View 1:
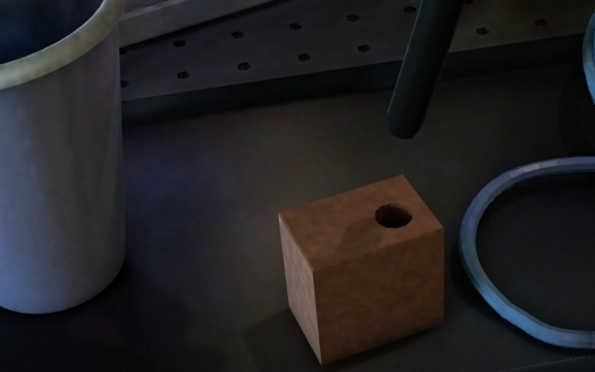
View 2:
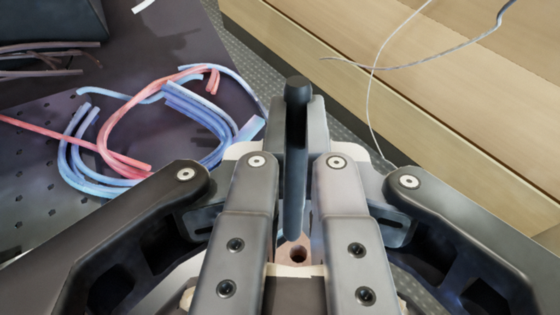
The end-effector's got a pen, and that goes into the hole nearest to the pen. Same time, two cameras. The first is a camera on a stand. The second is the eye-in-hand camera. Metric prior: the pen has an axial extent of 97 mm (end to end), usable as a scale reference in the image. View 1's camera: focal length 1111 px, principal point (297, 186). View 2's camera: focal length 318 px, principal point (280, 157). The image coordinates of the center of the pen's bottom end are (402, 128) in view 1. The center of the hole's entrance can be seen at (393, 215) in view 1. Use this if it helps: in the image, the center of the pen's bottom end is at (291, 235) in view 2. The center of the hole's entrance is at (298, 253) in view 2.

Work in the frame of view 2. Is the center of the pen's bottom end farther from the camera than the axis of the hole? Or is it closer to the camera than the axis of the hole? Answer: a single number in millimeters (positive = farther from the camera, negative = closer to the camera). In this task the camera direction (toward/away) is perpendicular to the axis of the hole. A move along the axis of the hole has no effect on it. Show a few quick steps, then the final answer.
View 2: lower end at (291, 235), hole at (298, 253)
View 1: lower end at (402, 128), hole at (393, 215)
Let g be the gap along the axis, d the offset away from view 2's camera, and s the offset to the right in view 2
s ≈ -4.1 mm
In view 2 it looks 9.9 mm out along the axis: 0.26 g + 0.96 d + 0.04 s = 9.9
In view 1 it looks 25.0 mm out along the axis: 0.75 g - 0.17 d - 0.63 s = 25.0
Solving: g = 30.4 mm, d = 2.3 mm
Answer: 2.3
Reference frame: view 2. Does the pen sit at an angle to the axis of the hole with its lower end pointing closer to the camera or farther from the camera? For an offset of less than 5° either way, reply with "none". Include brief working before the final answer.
If it were straight, the pen would be seen about 18° from end-on
It's seen about 34° from end-on
Its top leans 34 - 18 = 16° farther from the camera, so its lower end points closer to the camera
Answer: closer
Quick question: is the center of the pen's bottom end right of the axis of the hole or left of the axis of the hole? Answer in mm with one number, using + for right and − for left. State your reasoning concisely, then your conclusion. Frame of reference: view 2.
Lower end at (291, 235), hole at (298, 253)
Gap along the axis ≈ 30.2 mm
Pushed straight in, it lands at (292, 250)
Its miss has a component of 6.4 px left
Scale that way ≈ 1.55 px/mm
Offset = 6.4 / 1.55 = 4.1 mm
Answer: -4.1
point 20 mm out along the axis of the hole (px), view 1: (391, 164)
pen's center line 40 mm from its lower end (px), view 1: (438, 18)
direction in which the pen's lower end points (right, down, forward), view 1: [-0.17, 0.69, 0.70]
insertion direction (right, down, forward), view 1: [0.08, 0.77, 0.63]
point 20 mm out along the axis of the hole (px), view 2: (298, 244)
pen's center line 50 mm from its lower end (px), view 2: (294, 173)
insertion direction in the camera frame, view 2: [0.04, 0.53, 0.85]
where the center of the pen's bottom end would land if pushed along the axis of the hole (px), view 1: (403, 207)
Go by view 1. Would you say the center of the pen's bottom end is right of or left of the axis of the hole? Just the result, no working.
right
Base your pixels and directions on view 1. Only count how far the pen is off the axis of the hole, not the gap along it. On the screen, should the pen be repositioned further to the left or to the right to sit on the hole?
It should be repositioned further to the left.
